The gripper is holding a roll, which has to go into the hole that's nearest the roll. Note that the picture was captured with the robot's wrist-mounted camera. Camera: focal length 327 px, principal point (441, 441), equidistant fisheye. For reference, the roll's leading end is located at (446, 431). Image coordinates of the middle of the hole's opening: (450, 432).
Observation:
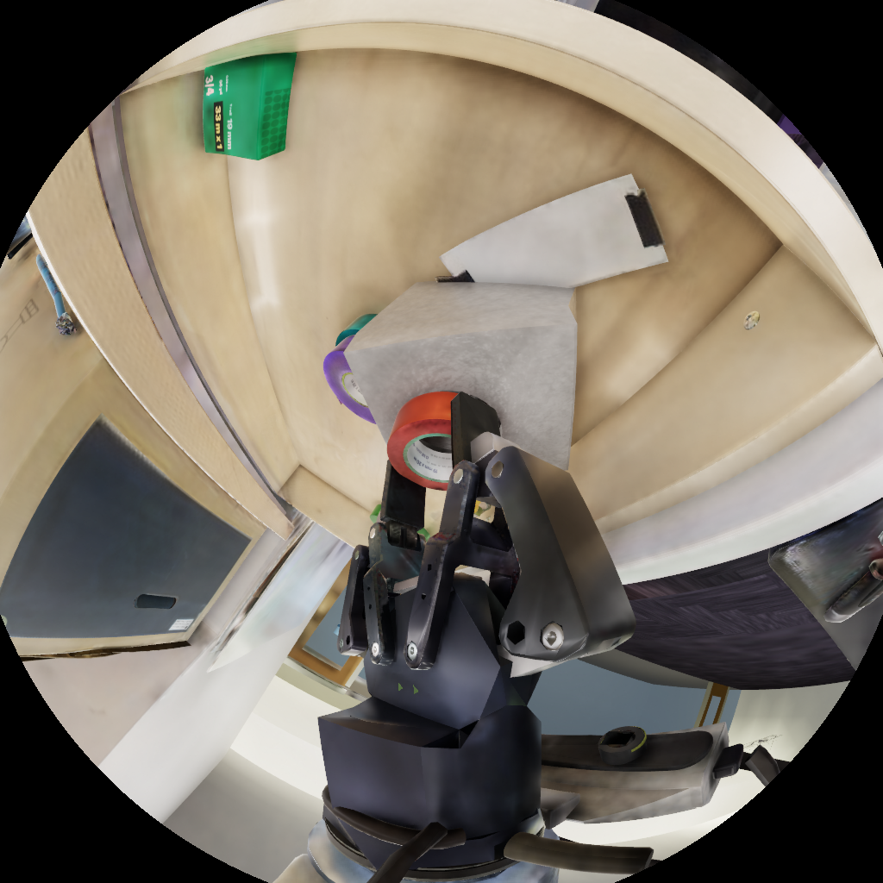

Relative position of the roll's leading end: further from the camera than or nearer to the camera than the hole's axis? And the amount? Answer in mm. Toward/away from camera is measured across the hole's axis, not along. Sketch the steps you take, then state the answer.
Leading end at (446, 431), hole at (450, 432)
Gap along the axis ≈ 0.9 mm
Pushed straight in, it lands at (446, 430)
Its miss has a component of 0.9 px nearer to the camera
Scale that way ≈ 1.37 px/mm
Offset = 0.9 / 1.37 = 0.7 mm
So: Nearer, 0.7 mm

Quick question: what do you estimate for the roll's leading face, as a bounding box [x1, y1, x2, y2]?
[395, 390, 497, 464]

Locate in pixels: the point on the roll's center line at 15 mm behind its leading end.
(442, 454)
